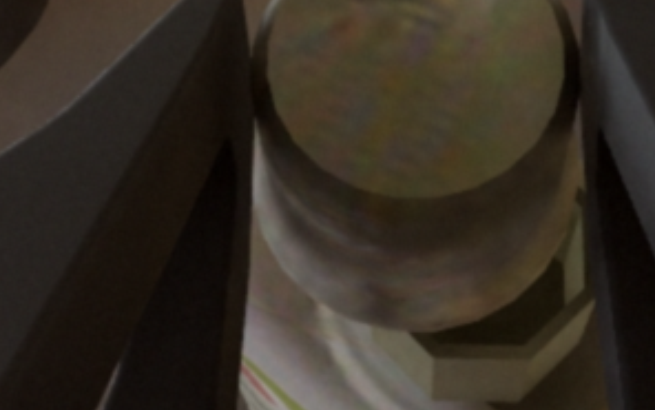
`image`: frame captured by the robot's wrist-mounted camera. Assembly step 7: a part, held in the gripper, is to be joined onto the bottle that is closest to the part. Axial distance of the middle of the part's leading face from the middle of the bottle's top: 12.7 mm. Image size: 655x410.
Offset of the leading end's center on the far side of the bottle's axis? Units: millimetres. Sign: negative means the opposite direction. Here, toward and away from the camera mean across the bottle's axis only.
+3

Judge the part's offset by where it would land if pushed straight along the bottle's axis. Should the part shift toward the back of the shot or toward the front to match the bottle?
Toward the front

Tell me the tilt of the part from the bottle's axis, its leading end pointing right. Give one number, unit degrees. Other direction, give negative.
-0.6

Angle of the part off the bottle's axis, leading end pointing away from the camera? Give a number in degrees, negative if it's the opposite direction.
-0.8

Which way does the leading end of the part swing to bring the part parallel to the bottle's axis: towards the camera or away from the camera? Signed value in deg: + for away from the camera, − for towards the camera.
+0.8

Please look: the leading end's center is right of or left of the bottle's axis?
Left
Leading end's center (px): (413, 175)
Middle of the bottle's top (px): (482, 245)
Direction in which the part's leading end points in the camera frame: [0.04, 0.36, 0.93]
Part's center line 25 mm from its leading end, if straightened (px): (411, 69)
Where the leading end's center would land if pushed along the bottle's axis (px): (413, 216)
